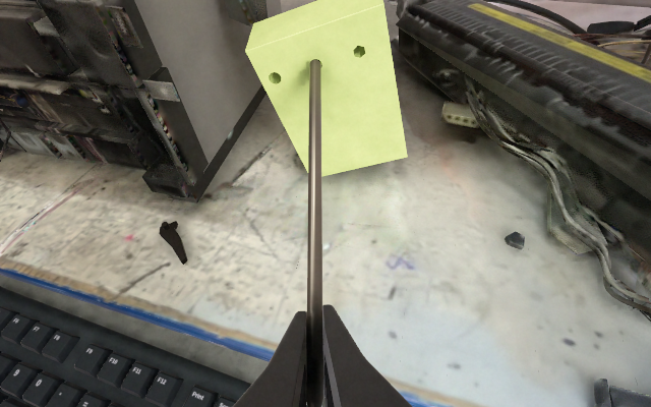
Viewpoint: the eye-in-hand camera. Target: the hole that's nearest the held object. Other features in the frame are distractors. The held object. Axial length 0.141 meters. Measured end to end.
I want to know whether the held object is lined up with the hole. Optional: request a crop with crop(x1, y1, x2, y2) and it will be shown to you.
crop(250, 30, 360, 140)
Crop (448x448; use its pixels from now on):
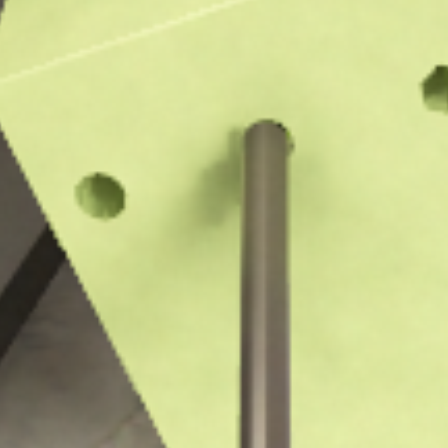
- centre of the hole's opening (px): x=267, y=145
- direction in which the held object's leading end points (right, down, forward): [-0.01, -0.94, 0.35]
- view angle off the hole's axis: 28 degrees
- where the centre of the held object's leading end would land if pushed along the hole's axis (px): x=265, y=131

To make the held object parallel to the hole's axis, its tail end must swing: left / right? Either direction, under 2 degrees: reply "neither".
neither

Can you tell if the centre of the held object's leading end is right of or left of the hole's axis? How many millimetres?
left, 0.3 mm

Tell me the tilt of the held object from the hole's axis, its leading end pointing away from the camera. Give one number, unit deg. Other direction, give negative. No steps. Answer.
-18

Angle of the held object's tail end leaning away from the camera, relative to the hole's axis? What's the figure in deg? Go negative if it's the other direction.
18

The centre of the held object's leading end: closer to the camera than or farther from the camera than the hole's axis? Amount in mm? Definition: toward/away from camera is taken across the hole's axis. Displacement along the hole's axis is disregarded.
closer, 1.7 mm

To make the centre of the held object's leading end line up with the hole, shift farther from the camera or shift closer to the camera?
farther
